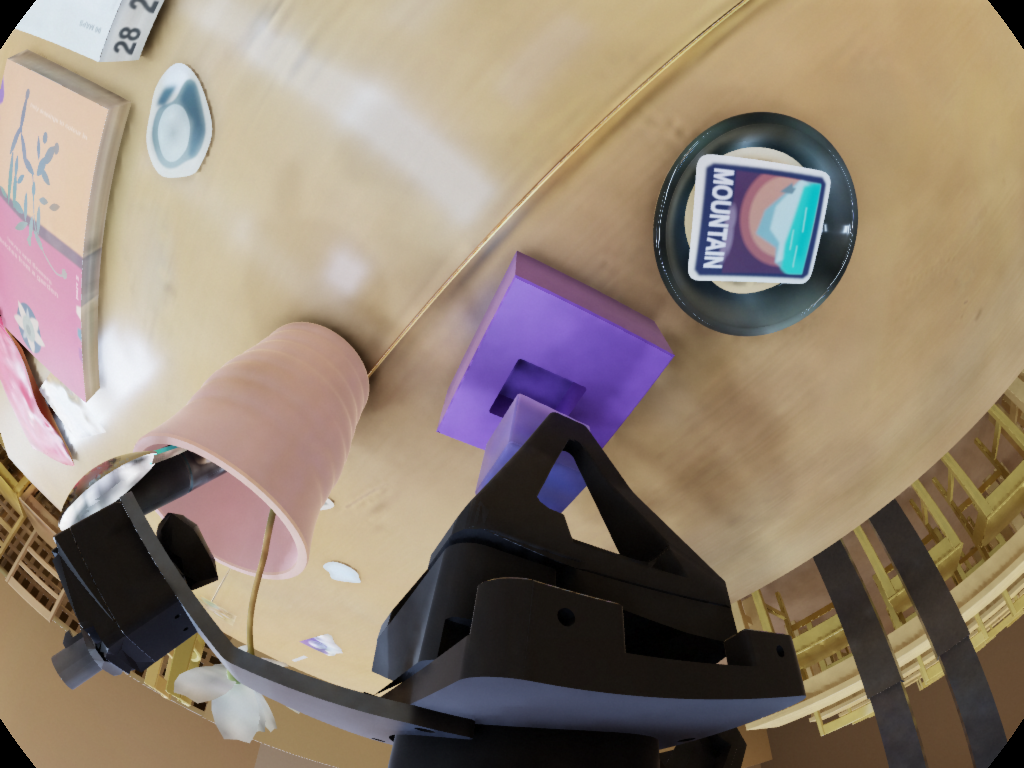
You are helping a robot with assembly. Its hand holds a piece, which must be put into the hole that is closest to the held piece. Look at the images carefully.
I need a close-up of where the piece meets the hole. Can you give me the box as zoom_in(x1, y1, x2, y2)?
zoom_in(430, 300, 620, 490)
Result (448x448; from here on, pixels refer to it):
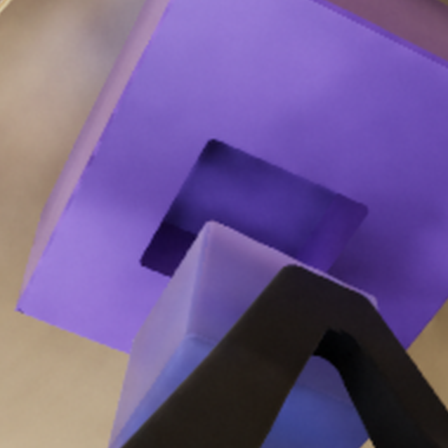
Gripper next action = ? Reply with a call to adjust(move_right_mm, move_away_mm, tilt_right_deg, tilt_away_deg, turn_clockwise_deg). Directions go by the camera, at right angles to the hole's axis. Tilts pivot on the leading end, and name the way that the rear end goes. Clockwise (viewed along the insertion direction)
adjust(0.4, 0.0, 4, 1, 0)
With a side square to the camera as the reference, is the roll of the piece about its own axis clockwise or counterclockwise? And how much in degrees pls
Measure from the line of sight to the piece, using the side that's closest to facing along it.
24° clockwise
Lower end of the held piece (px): [252, 318]
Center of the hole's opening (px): [252, 237]
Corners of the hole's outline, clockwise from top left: [210, 136], [371, 208], [289, 324], [137, 264]
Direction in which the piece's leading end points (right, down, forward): [0.11, -0.54, 0.84]
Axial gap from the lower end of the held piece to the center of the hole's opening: 22.1 mm
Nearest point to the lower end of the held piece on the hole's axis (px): [255, 318]
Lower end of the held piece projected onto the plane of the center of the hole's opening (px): [250, 237]
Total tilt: 5°
